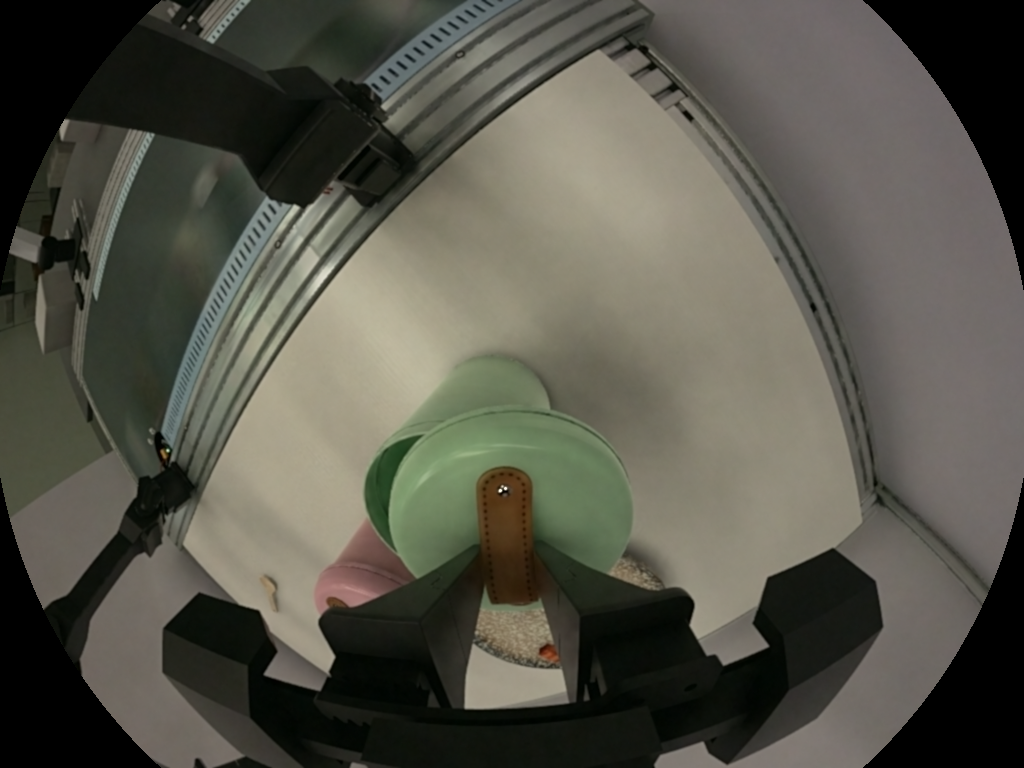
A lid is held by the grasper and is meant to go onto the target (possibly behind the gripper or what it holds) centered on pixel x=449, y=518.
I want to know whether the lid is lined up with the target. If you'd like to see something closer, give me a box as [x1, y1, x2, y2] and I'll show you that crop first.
[240, 40, 870, 670]
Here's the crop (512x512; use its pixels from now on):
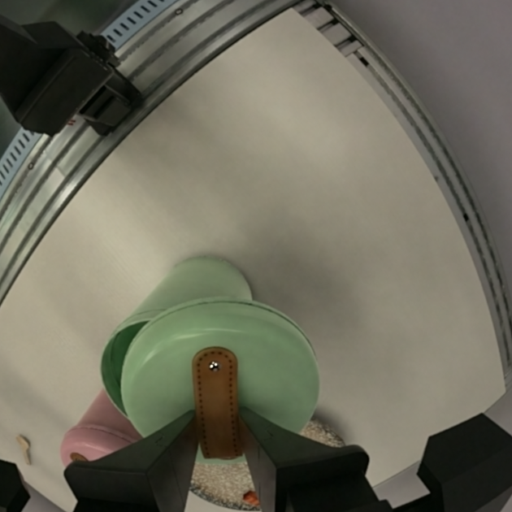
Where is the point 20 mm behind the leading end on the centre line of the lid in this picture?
(222, 410)
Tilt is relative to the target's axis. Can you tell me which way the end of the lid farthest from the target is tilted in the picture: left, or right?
Right
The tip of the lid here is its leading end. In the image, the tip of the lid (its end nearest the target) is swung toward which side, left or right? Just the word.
left
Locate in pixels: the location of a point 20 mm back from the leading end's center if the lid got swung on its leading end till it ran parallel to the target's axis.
(217, 409)
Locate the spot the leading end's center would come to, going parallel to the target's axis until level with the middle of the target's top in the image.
(222, 372)
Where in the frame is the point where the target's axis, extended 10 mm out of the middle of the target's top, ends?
(166, 398)
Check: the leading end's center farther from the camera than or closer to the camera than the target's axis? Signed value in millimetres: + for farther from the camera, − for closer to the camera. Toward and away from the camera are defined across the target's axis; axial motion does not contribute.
-24.7
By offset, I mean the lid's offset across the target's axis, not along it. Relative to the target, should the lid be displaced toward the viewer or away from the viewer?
Away from the viewer
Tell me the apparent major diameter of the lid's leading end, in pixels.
191
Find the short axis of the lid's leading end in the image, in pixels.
148
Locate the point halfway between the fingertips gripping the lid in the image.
(221, 413)
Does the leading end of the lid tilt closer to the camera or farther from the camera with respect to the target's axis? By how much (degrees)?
0 degrees
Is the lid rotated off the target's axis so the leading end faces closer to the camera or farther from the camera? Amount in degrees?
0 degrees
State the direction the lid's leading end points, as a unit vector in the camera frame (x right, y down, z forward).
[-0.03, -0.33, 0.94]
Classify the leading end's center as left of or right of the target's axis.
right
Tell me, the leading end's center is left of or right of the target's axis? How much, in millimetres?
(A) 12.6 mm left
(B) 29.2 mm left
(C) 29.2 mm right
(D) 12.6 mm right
C
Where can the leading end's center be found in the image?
(220, 386)
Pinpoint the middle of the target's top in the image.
(170, 388)
